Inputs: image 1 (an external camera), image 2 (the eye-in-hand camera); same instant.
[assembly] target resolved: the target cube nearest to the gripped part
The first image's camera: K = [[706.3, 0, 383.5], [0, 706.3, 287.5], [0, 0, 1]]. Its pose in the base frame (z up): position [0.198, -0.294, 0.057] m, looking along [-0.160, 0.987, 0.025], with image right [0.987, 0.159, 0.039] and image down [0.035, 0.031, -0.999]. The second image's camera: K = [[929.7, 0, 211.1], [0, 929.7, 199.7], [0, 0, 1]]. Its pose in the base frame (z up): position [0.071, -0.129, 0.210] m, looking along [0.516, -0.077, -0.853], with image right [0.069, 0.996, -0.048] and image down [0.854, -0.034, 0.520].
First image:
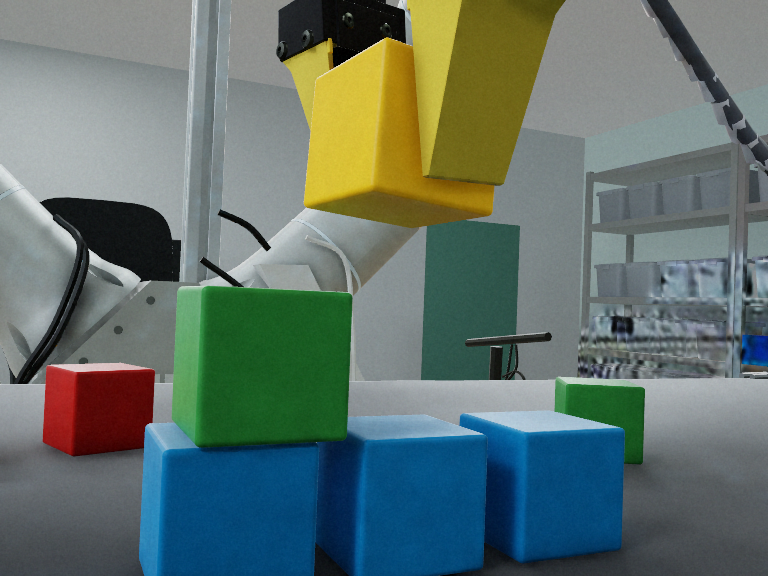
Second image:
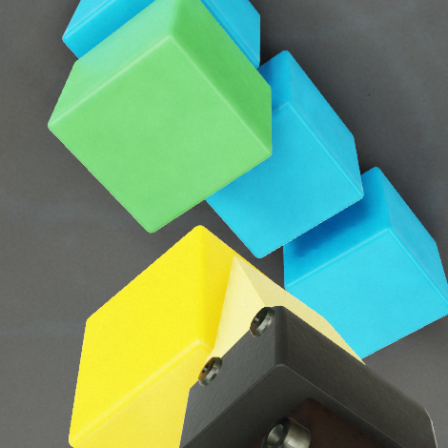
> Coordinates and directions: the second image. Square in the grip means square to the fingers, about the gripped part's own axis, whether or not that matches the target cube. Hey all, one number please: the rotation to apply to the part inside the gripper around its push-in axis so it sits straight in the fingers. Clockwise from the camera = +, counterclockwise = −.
-7°
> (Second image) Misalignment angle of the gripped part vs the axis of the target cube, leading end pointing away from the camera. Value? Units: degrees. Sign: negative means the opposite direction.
-2
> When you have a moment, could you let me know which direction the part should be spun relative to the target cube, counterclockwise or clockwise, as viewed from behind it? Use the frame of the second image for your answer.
Clockwise
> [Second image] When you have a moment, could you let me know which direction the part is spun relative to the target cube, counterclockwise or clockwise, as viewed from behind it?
Counterclockwise
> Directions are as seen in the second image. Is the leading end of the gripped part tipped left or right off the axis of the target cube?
Left
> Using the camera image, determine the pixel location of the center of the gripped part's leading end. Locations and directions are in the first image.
(395, 212)
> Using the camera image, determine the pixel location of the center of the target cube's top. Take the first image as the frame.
(399, 425)
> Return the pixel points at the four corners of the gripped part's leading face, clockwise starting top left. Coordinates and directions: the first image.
(301, 207), (372, 189), (494, 216), (412, 229)
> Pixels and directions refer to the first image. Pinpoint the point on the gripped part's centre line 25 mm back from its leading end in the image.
(404, 98)
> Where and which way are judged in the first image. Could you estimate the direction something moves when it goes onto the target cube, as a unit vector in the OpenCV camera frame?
[-0.04, 1.00, -0.03]
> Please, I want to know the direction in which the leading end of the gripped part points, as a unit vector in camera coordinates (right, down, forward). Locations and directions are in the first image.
[-0.09, 0.99, -0.08]
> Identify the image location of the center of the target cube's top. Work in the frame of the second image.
(272, 185)
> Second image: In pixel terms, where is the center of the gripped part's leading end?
(201, 316)
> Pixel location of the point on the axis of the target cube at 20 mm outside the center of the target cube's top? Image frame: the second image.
(273, 234)
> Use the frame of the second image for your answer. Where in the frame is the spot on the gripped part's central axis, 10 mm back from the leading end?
(201, 355)
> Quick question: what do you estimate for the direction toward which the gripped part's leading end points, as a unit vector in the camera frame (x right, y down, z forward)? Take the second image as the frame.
[-0.01, -0.55, 0.84]
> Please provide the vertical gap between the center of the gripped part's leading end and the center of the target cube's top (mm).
47.7 mm
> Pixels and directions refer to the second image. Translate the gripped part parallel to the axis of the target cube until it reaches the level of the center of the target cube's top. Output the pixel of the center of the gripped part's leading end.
(213, 183)
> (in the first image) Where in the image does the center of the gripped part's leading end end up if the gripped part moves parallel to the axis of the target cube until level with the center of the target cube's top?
(386, 435)
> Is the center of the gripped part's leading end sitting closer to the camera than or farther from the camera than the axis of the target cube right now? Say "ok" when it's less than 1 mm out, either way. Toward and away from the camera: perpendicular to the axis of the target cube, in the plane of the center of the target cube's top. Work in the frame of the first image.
Closer
